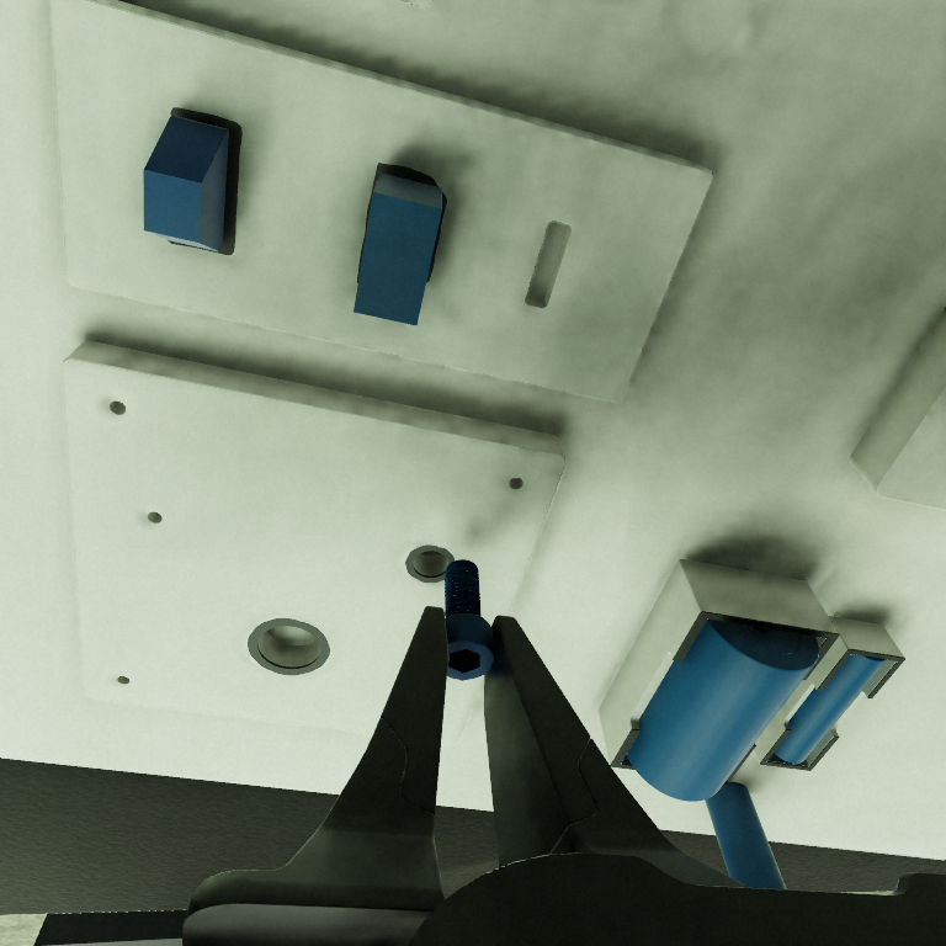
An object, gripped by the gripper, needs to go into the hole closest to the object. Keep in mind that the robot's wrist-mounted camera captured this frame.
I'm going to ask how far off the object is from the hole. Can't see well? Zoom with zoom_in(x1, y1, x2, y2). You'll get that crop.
zoom_in(320, 500, 540, 720)
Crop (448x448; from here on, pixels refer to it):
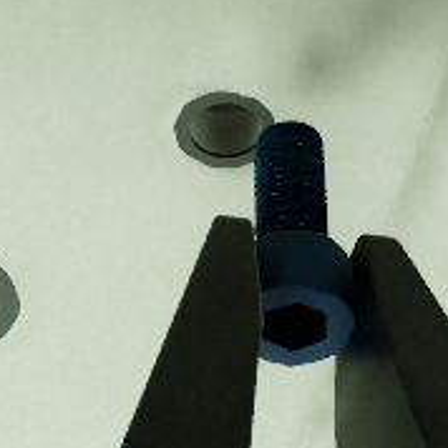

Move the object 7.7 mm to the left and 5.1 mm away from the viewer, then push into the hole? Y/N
Yes. It's already straight, so go ahead.
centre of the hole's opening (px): x=225, y=131
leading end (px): x=288, y=143
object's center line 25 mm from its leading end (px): x=294, y=304
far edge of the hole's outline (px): x=226, y=158
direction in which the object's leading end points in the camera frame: [-0.04, -0.57, 0.82]

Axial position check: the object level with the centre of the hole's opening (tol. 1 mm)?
no
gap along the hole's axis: 8.1 mm
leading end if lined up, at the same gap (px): x=225, y=175
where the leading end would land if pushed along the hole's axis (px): x=287, y=99
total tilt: 0.8°
